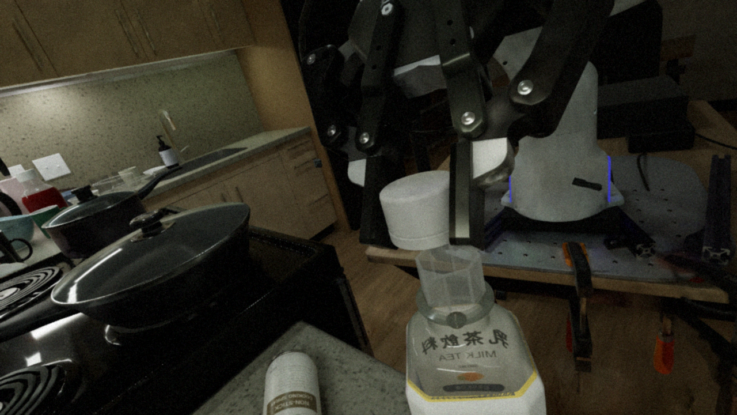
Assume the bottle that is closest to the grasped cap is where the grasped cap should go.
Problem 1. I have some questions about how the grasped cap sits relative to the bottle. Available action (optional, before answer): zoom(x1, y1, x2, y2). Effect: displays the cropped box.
zoom(360, 150, 510, 300)
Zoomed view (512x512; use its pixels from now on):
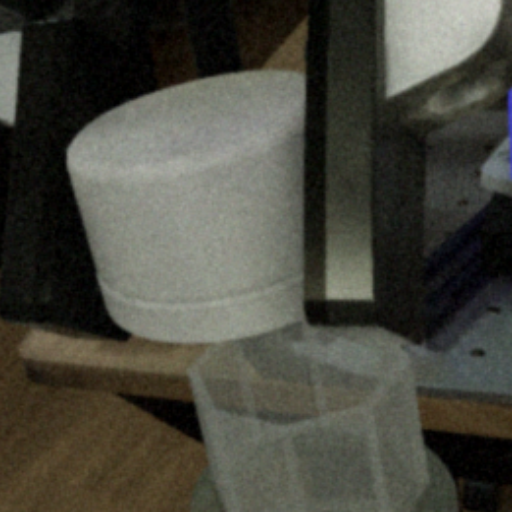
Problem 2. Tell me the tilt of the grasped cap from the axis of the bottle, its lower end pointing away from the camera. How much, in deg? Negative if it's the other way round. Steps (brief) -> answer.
If it were straight, the grasped cap would be seen about 61° from end-on
It's seen about 62° from end-on
Its tail end leans 62 - 61 = 1° away from the camera, so its lower end points towards the camera
=> -1
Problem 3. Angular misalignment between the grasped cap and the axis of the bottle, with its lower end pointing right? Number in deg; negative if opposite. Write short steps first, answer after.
Lower end at (233, 279)
20 mm back along its center line: (193, 130)
If it were straight, that would be at (202, 128)
The difference has a component of 9.8 px left
At about 8.79 px/mm, that's 9.8 / 8.79 = 1.1 mm
Its tail end leans asin(1.1 / 20) = 3° that way, so its lower end points right
=> +3
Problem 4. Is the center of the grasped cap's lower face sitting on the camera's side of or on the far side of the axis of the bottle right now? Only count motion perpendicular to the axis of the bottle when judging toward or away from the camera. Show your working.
Lower end at (233, 279), bottle at (294, 364)
Gap along the axis ≈ 10.3 mm
Pushed straight on, it lands at (248, 350)
Its miss has a component of 21.6 px away from the camera
Scale that way ≈ 4.54 px/mm
Offset = 21.6 / 4.54 = 4.8 mm
=> Far side
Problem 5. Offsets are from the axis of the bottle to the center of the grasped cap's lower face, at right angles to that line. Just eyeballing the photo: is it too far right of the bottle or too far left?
It's too far left.
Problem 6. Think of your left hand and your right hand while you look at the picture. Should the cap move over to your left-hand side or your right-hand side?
It should move over to the right-hand side.
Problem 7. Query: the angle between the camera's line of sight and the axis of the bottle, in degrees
56°
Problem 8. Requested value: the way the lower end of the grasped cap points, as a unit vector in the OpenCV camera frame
[0.30, 0.88, 0.36]
